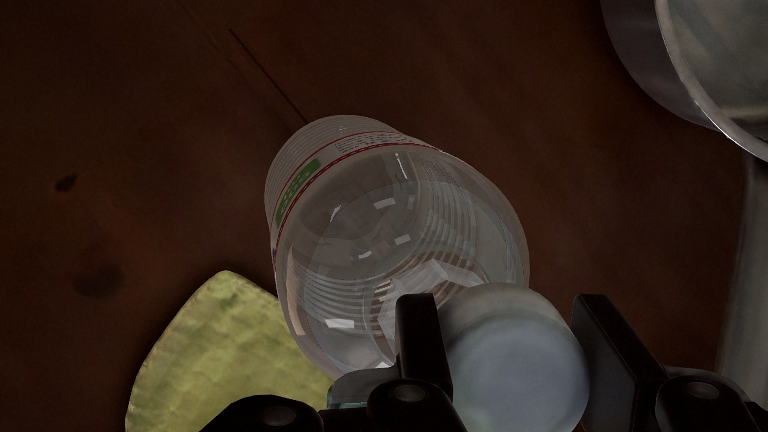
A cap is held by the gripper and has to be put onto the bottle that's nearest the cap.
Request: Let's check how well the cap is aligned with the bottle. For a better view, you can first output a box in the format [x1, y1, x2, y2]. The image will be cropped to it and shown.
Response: [300, 112, 620, 432]
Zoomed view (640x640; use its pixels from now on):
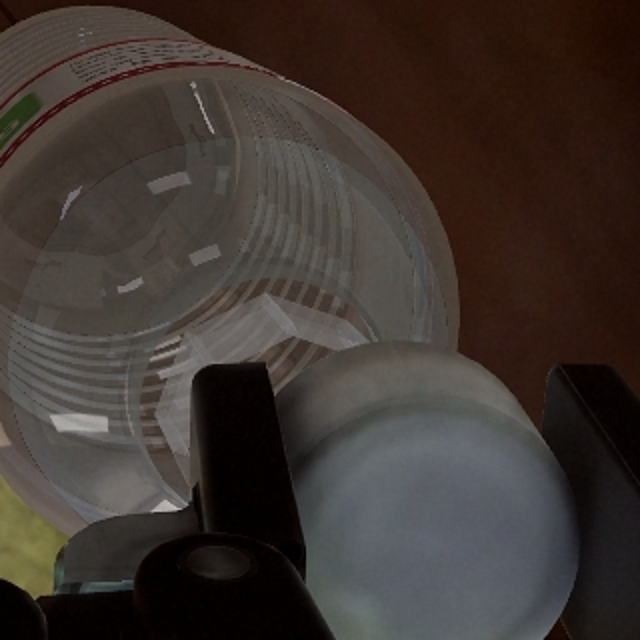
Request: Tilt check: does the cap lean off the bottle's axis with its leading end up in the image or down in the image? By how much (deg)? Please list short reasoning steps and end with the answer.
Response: Leading end at [389, 485]
10 mm back along its center line: [408, 525]
If it were straight, that would be at [419, 521]
The difference has a component of 4.0 px down in the image
At about 10.31 px/mm, that's 4.0 / 10.31 = 0.4 mm
Its tail end leans asin(0.4 / 10) = 2° that way, so its leading end points up in the image
So: 2° up
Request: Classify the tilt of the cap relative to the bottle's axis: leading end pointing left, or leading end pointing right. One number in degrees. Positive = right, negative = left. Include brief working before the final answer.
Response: Leading end at [389, 485]
10 mm back along its center line: [408, 525]
If it were straight, that would be at [419, 521]
The difference has a component of 10.7 px left
At about 10.48 px/mm, that's 10.7 / 10.48 = 1.0 mm
Its tail end leans asin(1.0 / 10) = 6° that way, so its leading end points right
So: 6
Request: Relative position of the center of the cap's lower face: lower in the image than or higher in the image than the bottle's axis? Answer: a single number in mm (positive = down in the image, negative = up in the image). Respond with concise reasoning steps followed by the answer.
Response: Leading end at [389, 485], bottle at [296, 440]
Gap along the axis ≈ 6.4 mm
Pushed straight on, it lands at [372, 464]
Its miss has a component of 28.0 px down in the image
Scale that way ≈ 9.51 px/mm
Offset = 28.0 / 9.51 = 2.9 mm
So: 2.9
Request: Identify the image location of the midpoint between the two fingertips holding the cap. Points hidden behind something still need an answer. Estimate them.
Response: [390, 452]
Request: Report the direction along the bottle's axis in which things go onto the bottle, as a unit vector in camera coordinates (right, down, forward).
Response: [-0.16, -0.18, 0.97]
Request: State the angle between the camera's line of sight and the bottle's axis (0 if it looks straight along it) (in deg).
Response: 22
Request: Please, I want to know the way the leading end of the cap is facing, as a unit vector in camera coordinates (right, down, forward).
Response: [-0.05, -0.22, 0.97]
